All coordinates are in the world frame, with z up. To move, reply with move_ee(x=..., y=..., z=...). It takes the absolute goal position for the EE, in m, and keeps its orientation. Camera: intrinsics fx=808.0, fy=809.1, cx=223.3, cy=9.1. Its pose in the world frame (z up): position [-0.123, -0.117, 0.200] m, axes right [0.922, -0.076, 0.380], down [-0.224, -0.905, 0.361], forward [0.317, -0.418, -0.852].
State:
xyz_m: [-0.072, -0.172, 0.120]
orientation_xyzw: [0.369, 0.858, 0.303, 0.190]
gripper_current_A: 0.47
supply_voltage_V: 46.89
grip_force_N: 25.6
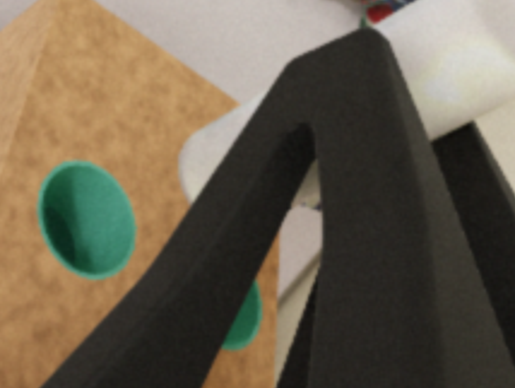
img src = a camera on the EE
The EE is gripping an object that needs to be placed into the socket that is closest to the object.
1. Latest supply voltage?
46.89 V
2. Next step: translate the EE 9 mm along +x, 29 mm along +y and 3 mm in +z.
move_ee(x=-0.063, y=-0.143, z=0.123)
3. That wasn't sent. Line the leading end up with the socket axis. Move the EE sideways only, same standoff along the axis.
move_ee(x=-0.072, y=-0.169, z=0.117)
